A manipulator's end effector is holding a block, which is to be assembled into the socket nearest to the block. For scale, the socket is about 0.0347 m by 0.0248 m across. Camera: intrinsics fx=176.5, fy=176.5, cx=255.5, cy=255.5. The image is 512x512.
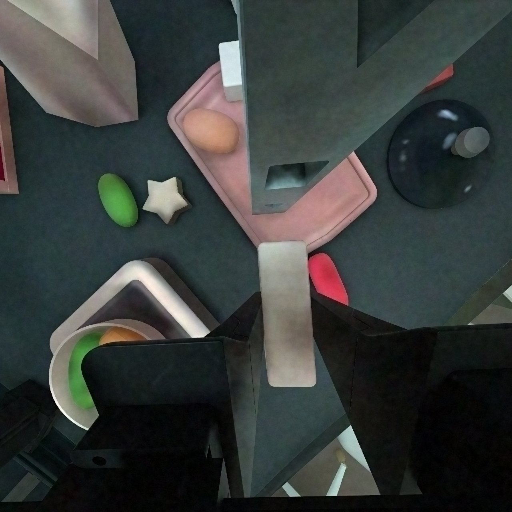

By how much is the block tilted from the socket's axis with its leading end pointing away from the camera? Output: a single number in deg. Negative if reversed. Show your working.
If it were straight, the block would be seen about 91° from end-on
It's seen about 88° from end-on
Its rear end leans 91 - 88 = 3° nearer to the camera, so its leading end points further from the camera
Answer: 3
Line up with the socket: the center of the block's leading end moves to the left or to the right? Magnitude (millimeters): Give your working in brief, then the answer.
Leading end at [277, 242], socket at [291, 177]
Gap along the axis ≈ 31.4 mm
Pushed straight in, it lands at [273, 184]
Its miss has a component of 17.8 px to the left
Scale that way ≈ 1.95 px/mm
Offset = 17.8 / 1.95 = 9.1 mm
Answer: right, 9.1 mm
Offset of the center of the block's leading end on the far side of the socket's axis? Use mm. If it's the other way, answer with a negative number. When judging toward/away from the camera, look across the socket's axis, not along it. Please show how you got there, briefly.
Leading end at [277, 242], socket at [291, 177]
Gap along the axis ≈ 31.4 mm
Pushed straight in, it lands at [273, 184]
Its miss has a component of 4.3 px further from the camera
Scale that way ≈ 0.6 px/mm
Offset = 4.3 / 0.6 = 7.2 mm
Answer: 7.2
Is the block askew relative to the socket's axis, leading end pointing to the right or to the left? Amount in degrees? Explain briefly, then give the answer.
Leading end at [277, 242]
50 mm back along its center line: [283, 329]
If it were straight, that would be at [284, 327]
The difference has a component of 0.6 px to the left
At about 1.74 px/mm, that's 0.6 / 1.74 = 0.3 mm
Its rear end leans asin(0.3 / 50) = 0° that way
Answer: 0°
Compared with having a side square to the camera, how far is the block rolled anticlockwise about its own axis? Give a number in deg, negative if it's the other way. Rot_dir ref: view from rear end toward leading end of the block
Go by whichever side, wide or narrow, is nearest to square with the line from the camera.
-7
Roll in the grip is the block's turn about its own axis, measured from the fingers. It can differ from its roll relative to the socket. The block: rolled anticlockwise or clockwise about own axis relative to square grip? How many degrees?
clockwise, 2°
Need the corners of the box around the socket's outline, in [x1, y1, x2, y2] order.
[264, 160, 330, 189]
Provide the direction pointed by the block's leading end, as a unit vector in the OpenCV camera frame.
[-0.07, -1.00, -0.03]
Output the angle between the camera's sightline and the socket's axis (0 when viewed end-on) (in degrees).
73°
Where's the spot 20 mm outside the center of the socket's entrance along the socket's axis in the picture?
[293, 218]
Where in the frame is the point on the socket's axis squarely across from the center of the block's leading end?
[295, 241]
